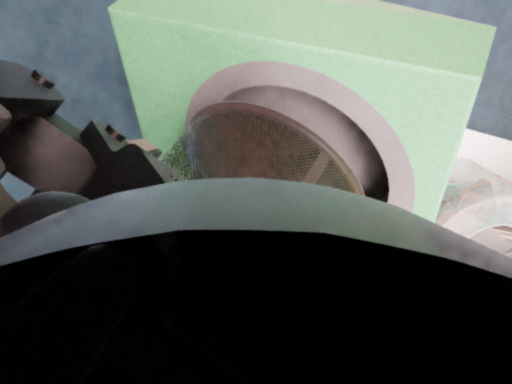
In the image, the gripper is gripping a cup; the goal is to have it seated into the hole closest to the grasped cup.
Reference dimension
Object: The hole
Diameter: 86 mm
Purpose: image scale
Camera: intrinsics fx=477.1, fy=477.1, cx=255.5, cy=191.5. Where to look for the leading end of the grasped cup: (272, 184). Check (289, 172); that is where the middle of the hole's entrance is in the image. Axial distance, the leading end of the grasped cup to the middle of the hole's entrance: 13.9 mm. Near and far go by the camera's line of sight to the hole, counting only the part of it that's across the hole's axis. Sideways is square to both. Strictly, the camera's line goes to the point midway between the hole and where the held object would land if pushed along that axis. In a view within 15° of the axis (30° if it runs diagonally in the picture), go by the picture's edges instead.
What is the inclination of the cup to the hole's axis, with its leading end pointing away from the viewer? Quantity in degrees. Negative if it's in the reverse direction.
-7

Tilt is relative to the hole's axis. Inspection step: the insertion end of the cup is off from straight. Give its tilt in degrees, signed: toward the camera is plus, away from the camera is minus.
7°

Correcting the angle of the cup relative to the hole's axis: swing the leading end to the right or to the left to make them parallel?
Left

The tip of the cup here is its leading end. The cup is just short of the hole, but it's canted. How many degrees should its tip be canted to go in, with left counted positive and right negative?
+2°

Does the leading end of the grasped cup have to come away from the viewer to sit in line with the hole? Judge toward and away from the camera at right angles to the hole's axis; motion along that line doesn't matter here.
Yes

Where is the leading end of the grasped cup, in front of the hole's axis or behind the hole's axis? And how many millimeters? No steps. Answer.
In front, 3.7 mm

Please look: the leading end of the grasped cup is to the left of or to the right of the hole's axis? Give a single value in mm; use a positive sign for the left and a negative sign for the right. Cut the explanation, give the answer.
+3.7

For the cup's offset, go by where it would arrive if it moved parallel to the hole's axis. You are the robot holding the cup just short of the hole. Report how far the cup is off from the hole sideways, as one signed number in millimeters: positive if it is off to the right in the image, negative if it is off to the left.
-3.7 mm
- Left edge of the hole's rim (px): (207, 120)
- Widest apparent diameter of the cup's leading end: 207 px
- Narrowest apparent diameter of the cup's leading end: 115 px
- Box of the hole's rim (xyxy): [204, 85, 388, 242]
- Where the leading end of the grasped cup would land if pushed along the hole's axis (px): (285, 163)
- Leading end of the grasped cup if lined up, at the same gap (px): (276, 193)
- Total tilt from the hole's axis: 7 degrees
